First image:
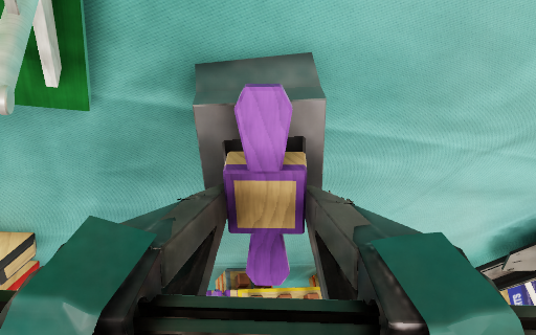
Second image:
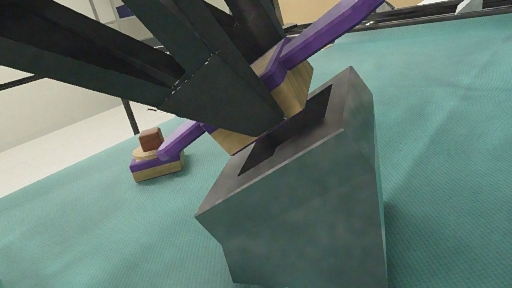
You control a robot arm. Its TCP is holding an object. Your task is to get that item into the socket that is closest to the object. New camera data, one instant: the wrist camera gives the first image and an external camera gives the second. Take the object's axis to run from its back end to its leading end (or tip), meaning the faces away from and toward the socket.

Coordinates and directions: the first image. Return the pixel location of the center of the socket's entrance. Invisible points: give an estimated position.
[265, 173]
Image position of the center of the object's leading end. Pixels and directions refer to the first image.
[267, 182]
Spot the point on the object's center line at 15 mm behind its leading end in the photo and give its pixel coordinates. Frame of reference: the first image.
[265, 204]
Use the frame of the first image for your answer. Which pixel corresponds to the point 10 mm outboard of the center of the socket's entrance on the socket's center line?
[266, 186]
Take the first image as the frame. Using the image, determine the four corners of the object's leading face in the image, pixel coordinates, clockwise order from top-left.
[227, 150], [305, 150], [303, 211], [232, 210]
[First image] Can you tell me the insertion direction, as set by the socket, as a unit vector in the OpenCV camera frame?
[-0.04, -0.53, 0.85]
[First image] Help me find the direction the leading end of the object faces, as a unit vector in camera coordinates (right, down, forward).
[0.04, -0.54, 0.84]
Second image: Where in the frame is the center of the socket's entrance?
[286, 128]
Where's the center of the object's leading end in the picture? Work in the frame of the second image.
[274, 112]
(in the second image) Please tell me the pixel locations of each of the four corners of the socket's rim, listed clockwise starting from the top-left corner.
[262, 130], [332, 82], [322, 125], [236, 178]
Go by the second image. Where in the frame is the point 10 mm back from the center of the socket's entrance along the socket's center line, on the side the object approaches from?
[268, 106]
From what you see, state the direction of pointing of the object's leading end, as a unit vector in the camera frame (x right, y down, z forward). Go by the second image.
[0.65, 0.70, 0.30]
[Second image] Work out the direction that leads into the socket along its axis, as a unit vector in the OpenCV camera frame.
[0.64, 0.74, 0.23]
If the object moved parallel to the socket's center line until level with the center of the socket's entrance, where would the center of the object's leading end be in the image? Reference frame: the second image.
[287, 127]
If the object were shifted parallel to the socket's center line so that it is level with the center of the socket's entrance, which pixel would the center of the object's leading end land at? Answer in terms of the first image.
[266, 173]
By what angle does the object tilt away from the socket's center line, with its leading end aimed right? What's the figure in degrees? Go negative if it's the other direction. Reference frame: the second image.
+1
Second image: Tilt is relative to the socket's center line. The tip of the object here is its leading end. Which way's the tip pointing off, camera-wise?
Away from the camera.
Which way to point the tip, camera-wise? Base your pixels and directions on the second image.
Toward the camera.
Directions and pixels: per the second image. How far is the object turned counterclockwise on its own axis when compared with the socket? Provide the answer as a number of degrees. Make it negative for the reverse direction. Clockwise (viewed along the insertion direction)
-1
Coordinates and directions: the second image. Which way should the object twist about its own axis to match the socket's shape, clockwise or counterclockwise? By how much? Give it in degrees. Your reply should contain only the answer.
Counterclockwise, 1 deg
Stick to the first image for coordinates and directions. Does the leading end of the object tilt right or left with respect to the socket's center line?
Right
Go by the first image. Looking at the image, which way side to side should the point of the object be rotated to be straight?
Left
